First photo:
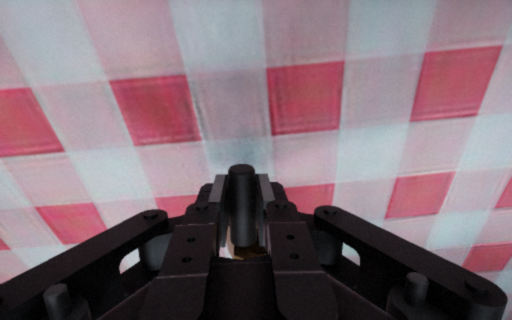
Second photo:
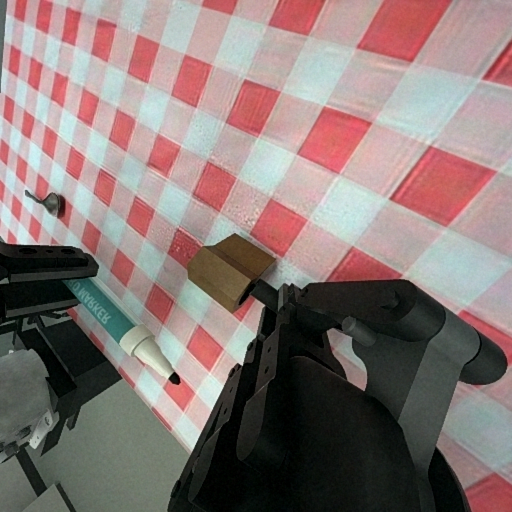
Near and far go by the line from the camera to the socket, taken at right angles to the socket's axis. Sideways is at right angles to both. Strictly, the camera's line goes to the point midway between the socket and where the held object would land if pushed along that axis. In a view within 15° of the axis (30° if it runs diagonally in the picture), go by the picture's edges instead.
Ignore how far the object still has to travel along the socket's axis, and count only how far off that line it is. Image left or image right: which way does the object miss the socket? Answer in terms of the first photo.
Image left

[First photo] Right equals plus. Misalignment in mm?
-10.0 mm

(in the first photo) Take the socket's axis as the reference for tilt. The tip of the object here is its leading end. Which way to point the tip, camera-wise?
Away from the camera.

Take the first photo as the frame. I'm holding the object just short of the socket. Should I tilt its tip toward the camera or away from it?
Away from the camera.

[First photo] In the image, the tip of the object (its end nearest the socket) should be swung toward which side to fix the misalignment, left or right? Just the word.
right

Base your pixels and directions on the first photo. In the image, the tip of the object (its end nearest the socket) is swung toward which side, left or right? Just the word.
left
